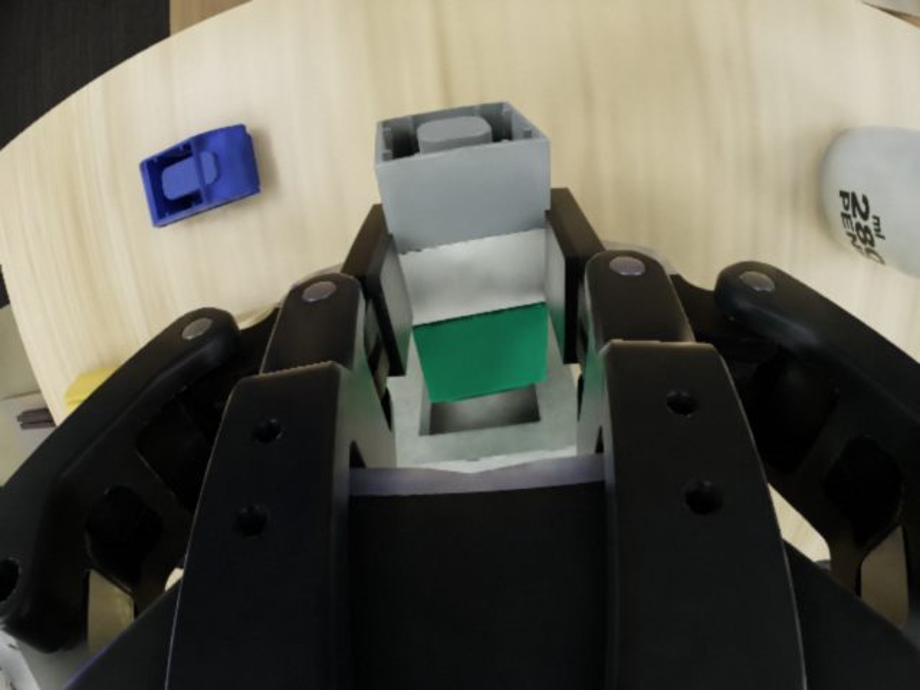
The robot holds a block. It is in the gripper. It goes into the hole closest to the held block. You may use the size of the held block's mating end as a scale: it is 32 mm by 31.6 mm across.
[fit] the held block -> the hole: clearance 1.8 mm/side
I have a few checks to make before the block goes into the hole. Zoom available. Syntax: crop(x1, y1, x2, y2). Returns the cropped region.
crop(270, 100, 700, 530)
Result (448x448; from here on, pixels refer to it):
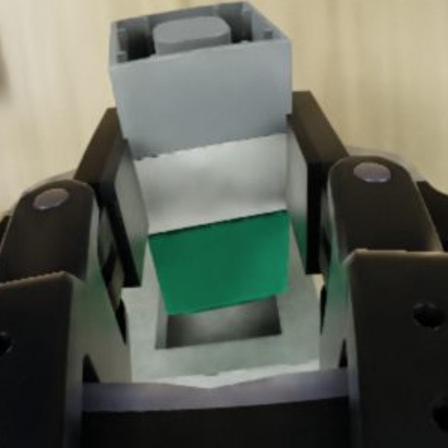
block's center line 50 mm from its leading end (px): (200, 115)
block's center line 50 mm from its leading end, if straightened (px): (179, 118)
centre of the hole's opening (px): (216, 293)
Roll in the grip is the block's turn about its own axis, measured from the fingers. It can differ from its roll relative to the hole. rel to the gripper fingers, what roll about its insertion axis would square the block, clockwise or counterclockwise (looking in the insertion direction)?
clockwise
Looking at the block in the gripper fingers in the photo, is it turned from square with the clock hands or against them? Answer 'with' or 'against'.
against
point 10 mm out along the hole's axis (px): (210, 270)
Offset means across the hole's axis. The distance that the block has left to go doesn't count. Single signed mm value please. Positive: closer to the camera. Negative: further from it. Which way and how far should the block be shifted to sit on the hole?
1.4
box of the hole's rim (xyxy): [154, 243, 283, 350]
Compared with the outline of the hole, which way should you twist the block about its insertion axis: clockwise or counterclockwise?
Twist it clockwise.
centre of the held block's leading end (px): (218, 272)
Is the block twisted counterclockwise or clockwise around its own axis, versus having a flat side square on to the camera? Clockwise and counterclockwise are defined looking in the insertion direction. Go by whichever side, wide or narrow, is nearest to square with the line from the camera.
counterclockwise
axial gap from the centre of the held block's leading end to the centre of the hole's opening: 6.9 mm
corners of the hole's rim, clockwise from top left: (160, 260), (269, 243), (283, 334), (154, 350)
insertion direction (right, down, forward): [0.20, 0.70, 0.69]
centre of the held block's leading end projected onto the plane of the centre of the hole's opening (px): (222, 288)
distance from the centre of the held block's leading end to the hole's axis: 2.7 mm
